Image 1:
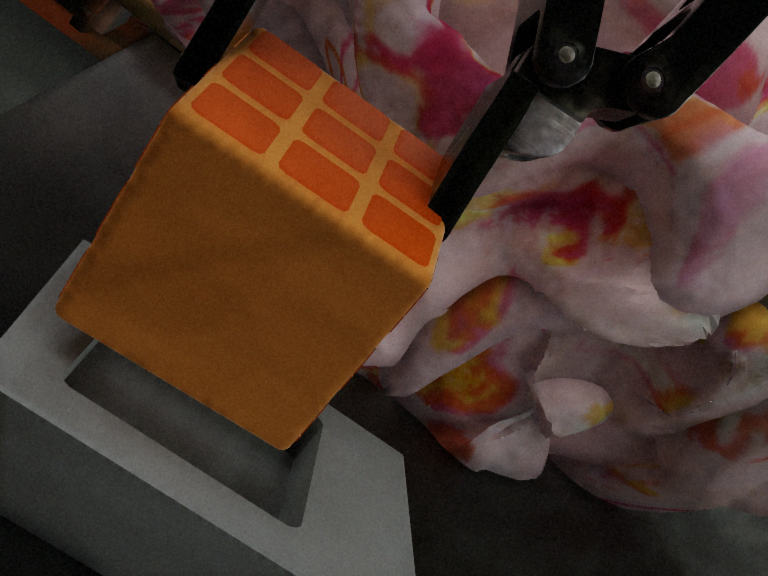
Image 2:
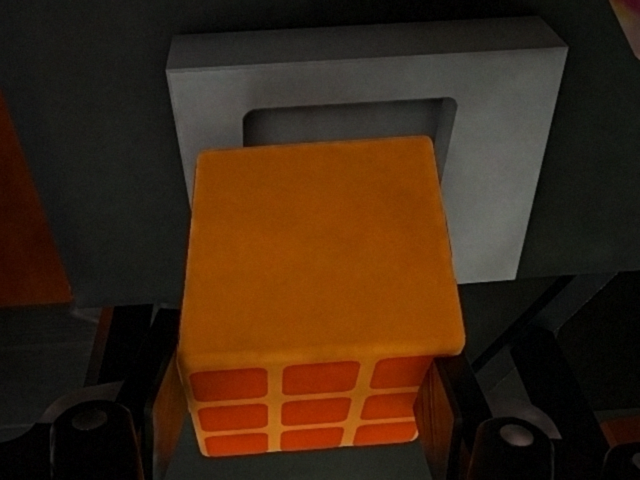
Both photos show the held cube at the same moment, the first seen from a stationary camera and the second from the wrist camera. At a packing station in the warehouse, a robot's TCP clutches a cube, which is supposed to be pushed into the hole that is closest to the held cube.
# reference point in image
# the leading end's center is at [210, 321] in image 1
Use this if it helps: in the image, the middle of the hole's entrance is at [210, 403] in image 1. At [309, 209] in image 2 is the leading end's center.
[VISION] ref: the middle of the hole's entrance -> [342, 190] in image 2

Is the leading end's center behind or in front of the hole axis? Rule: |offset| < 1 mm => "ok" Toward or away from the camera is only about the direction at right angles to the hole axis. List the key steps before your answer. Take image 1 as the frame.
Image 1: leading end at [210, 321], hole at [210, 403]
Image 2: leading end at [309, 209], hole at [342, 190]
Let g be the gap along the axis, d the offset away from image 1's camera, and s the offset to the right in image 1
s ≈ -11.3 mm
In image 1 it looks 14.4 mm out along the axis: 0.9 g + 0.43 d + 0.01 s = 14.4
In image 2 it looks 3.2 mm out along the axis: 0.58 g - 0.77 d + 0.25 s = 3.2
Solving: g = 14.6 mm, d = 3.2 mm
Final answer: behind
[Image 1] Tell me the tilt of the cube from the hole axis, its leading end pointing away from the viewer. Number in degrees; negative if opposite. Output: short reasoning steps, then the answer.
If it were straight, the cube would be seen about 68° from end-on
It's seen about 54° from end-on
Its rear end leans 68 - 54 = 14° toward the viewer, so its leading end points away from the viewer
Final answer: 14
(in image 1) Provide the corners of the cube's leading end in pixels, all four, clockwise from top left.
[134, 195], [333, 324], [296, 465], [51, 318]
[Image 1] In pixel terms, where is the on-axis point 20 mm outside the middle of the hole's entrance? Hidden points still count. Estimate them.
[261, 338]
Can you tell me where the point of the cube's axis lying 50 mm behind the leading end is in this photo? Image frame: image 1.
[333, 164]
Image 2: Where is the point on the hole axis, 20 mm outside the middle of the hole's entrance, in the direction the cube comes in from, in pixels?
[351, 232]
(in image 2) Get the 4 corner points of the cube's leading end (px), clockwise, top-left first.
[182, 147], [428, 131], [408, 258], [216, 271]
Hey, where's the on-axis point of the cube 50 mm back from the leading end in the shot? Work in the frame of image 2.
[322, 382]
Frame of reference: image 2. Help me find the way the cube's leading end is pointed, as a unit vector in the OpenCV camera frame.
[-0.07, -0.81, 0.59]
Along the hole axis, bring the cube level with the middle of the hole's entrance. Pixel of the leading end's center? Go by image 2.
[305, 179]
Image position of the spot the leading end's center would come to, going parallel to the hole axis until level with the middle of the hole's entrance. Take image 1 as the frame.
[174, 368]
